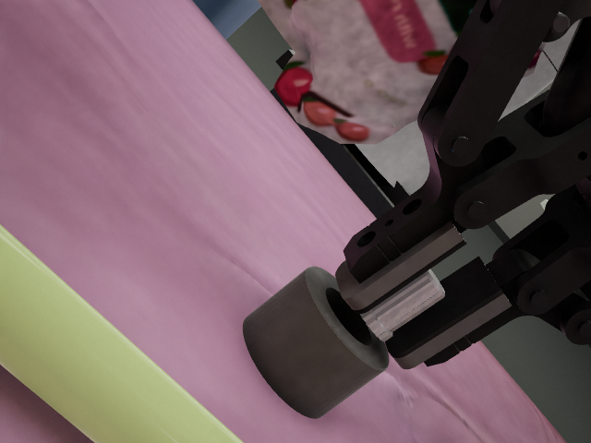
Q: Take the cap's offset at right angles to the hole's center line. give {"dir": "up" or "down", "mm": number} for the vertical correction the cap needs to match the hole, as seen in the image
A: {"dir": "up", "mm": 3}
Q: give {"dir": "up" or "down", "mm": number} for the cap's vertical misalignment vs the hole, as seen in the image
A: {"dir": "down", "mm": 3}
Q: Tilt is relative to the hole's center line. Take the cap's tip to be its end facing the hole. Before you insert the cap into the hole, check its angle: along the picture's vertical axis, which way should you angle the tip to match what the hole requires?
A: Down
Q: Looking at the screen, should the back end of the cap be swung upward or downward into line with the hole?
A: upward
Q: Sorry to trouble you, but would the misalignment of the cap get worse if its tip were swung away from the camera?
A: No
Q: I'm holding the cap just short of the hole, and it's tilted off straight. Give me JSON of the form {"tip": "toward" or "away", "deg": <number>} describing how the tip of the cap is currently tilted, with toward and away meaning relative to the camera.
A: {"tip": "toward", "deg": 6}
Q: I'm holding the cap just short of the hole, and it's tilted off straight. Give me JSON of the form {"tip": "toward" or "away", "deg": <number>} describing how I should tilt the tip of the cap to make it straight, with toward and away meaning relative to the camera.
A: {"tip": "away", "deg": 6}
